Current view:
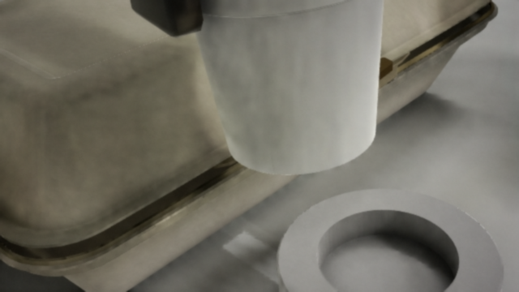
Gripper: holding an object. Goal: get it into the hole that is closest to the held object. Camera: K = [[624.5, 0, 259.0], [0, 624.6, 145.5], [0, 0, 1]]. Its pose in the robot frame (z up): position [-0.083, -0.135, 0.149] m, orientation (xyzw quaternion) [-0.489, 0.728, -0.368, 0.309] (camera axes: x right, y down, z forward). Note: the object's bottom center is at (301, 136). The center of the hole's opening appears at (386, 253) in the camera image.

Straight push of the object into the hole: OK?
No. Tilt the object's top 3° to the right and 4° toward the viewer, pivoting on its bottom. Move the object 22 mm to the right and 3 mm away from the viewer. Then push it straight in.

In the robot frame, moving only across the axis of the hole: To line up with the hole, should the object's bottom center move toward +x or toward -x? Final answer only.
-x

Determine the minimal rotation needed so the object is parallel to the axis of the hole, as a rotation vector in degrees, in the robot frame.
[1, -5, 0]
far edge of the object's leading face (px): (304, 104)
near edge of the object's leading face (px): (296, 175)
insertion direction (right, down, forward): [0.09, 0.84, 0.54]
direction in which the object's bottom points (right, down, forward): [0.13, 0.87, 0.47]

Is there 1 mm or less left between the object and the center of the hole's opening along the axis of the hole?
no
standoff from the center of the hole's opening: 42 mm
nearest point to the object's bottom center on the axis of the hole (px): (389, 128)
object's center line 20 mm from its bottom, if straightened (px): (296, 63)
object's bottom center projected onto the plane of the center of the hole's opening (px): (309, 259)
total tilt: 5°
